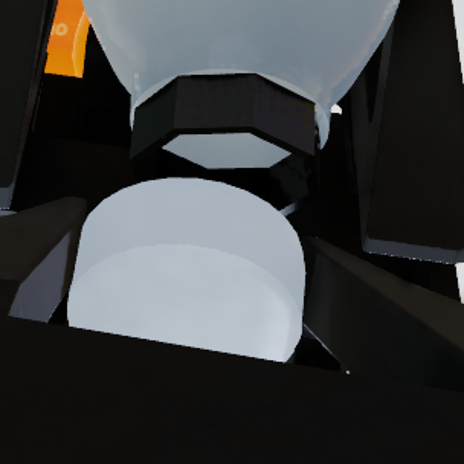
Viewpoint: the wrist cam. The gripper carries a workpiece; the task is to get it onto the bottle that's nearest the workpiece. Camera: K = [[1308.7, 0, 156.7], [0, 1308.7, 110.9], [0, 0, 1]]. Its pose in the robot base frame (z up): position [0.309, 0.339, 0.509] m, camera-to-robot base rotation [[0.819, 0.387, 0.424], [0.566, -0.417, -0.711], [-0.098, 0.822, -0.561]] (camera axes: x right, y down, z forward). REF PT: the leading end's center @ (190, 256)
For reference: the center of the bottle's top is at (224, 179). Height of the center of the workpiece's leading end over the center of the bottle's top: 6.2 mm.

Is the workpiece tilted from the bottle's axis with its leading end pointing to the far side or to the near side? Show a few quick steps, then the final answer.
If it were straight, the workpiece would be seen about 62° from end-on
It's seen about 49° from end-on
Its rear end leans 62 - 49 = 13° to the near side, so its leading end points to the far side
Final answer: Far side
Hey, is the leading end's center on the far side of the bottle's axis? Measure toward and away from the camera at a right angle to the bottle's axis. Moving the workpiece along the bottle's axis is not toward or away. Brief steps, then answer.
Leading end at (190, 256), bottle at (224, 179)
Gap along the axis ≈ 6.2 mm
Pushed straight on, it lands at (194, 215)
Its miss has a component of 38.5 px to the far side
Scale that way ≈ 3.9 px/mm
Offset = 38.5 / 3.9 = 9.9 mm
Final answer: Yes
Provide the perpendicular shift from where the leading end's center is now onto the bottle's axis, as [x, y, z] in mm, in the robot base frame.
[-2.5, 10.2, 0.0]
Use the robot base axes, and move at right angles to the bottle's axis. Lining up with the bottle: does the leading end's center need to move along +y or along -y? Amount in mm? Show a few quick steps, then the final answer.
Move right ≈ 3.6 mm, along [0.83, 0.56, 0.00]
Move to the far side ≈ -9.9 mm, along [0.56, -0.83, 0.00]
y: 3.6 × 0.56 + -9.9 × -0.83 = 10.2 mm
Final answer: 10.2 mm +y
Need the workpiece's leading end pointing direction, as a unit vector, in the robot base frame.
[0.12, -0.18, -0.98]
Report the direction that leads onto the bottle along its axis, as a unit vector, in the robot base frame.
[0.00, 0.00, -1.00]
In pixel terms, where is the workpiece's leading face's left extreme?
(77, 245)
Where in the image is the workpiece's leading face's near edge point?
(196, 177)
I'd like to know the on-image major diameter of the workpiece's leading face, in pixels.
227
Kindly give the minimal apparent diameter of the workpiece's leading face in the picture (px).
149
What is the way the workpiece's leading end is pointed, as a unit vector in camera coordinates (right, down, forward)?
[0.09, -0.68, 0.73]
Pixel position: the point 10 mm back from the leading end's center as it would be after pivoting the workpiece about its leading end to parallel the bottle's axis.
(183, 325)
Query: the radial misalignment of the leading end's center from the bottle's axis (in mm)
10.5
